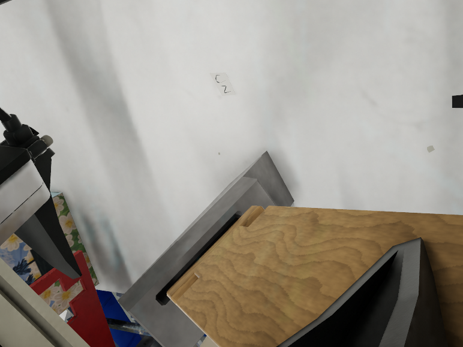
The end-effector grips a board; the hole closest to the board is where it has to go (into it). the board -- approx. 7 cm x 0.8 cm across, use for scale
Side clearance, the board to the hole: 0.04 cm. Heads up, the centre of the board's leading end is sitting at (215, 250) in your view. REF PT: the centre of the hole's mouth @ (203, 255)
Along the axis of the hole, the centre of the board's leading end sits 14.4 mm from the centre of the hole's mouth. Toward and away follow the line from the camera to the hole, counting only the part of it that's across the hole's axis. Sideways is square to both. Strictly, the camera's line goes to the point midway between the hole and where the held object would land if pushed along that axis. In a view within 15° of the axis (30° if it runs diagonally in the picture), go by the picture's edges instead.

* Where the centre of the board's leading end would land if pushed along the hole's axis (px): (205, 245)
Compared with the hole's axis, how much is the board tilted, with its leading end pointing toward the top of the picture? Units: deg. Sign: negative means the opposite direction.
-1.4
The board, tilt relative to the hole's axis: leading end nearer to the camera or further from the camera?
Further
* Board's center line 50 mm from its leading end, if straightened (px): (259, 271)
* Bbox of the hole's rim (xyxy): [155, 210, 245, 305]
